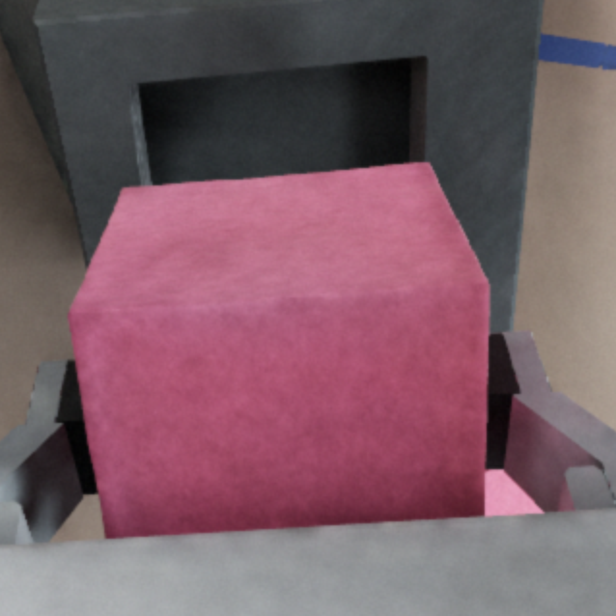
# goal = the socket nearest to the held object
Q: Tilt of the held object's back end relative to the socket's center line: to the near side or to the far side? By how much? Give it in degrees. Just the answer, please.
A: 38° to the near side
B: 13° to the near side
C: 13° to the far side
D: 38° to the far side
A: B
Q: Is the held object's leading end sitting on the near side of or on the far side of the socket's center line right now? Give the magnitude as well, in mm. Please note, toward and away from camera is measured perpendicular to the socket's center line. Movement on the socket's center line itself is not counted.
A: 5.0 mm to the far side
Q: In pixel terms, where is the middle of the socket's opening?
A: x=284, y=201
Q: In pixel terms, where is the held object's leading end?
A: x=283, y=314
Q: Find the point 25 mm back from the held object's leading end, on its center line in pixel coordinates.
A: x=286, y=374
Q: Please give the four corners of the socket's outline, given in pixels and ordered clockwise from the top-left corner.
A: x=121, y=82, x=427, y=56, x=421, y=301, x=162, y=324
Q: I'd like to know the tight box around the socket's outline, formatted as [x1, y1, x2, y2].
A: [121, 56, 427, 324]
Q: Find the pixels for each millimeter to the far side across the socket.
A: 3.9
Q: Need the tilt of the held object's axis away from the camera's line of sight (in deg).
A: 25
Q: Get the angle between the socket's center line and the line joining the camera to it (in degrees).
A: 31
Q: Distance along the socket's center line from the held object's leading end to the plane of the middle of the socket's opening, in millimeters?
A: 34.5 mm
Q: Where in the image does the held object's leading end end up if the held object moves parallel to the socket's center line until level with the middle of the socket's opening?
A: x=273, y=221
